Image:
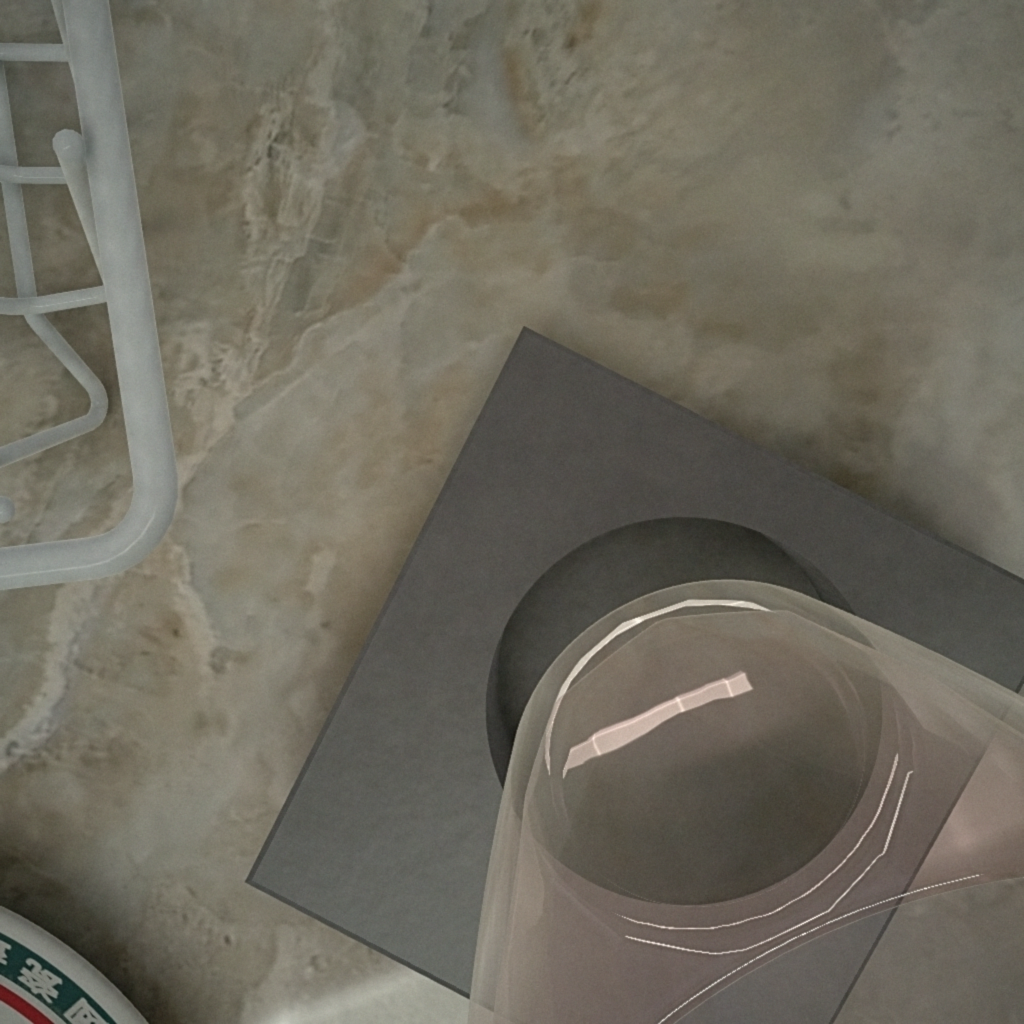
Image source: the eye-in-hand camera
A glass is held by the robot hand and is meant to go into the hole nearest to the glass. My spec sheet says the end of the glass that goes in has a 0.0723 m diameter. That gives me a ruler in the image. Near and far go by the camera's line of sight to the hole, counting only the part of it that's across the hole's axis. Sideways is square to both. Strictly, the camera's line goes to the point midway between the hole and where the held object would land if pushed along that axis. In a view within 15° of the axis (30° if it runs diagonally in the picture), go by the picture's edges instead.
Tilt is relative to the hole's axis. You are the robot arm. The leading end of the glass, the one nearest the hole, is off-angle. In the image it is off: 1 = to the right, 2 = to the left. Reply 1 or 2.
2
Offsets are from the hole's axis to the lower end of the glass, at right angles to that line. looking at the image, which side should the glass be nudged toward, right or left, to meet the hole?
left
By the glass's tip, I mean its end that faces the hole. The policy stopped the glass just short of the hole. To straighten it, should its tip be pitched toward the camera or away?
Its tip should be pitched away from the camera.
